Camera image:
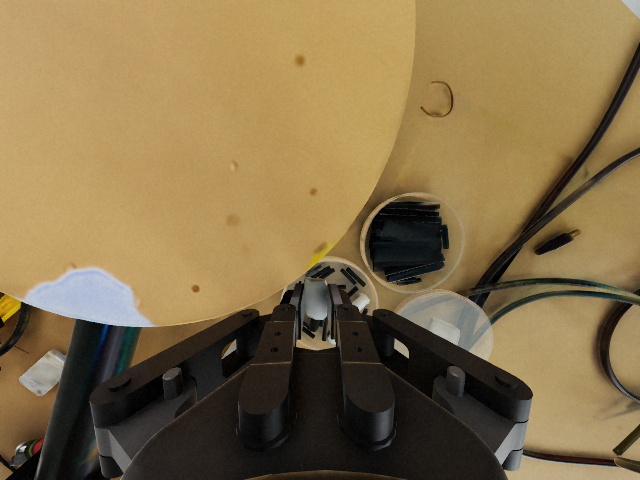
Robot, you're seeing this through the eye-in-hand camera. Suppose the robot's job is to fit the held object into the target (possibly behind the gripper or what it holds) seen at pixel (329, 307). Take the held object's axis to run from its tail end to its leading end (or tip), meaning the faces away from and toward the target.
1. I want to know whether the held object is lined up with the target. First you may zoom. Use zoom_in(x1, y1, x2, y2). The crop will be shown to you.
zoom_in(170, 200, 440, 470)
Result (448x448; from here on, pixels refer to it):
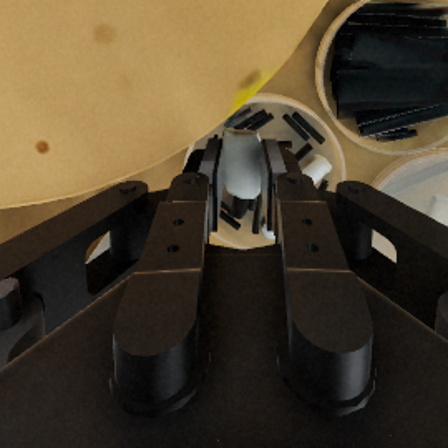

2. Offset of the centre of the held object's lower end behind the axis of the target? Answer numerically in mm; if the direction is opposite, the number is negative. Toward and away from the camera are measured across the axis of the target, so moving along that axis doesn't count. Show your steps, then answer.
Leading end at [241, 160], target at [264, 178]
Gap along the axis ≈ 28.2 mm
Pushed straight in, it lands at [241, 137]
Its miss has a component of 42.4 px toward the viewer
Scale that way ≈ 1.71 px/mm
Offset = 42.4 / 1.71 = 24.8 mm
Answer: -24.8

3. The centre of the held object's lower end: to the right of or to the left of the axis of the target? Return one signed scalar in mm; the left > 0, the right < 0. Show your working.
Leading end at [241, 160], target at [264, 178]
Gap along the axis ≈ 28.2 mm
Pushed straight in, it lands at [241, 137]
Its miss has a component of 19.7 px to the left
Scale that way ≈ 1.81 px/mm
Offset = 19.7 / 1.81 = 10.9 mm
Answer: 10.9

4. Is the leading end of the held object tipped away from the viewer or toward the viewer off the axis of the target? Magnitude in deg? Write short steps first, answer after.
If it were straight, the held object would be seen about 24° from end-on
It's seen about 24° from end-on
Its tail end leans 24 - 24 = 0°
Answer: 0 degrees

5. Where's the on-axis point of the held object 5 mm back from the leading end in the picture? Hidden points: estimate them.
[241, 164]

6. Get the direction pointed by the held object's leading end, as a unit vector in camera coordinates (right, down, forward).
[-0.02, -0.15, 0.99]

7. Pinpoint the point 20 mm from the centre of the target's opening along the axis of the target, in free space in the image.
[267, 197]

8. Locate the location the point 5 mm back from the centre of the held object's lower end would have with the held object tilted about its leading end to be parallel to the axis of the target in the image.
[241, 164]
